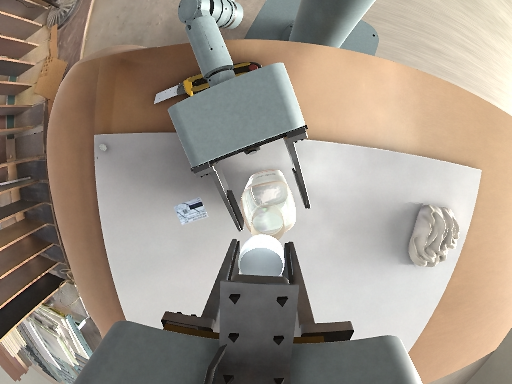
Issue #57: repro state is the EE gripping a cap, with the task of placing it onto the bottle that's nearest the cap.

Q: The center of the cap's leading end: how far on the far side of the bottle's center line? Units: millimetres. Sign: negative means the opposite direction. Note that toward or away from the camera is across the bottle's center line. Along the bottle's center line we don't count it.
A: 13.0
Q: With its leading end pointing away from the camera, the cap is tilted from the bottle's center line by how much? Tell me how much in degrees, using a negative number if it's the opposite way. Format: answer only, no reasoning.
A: -1
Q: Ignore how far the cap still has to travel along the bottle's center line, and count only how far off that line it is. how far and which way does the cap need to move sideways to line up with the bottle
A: 4.4 mm right
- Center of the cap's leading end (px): (262, 253)
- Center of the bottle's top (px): (267, 228)
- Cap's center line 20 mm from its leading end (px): (261, 266)
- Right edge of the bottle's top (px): (284, 228)
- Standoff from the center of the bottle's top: 26.6 mm
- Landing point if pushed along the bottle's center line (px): (262, 240)
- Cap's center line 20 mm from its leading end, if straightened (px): (261, 265)
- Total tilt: 1 degree
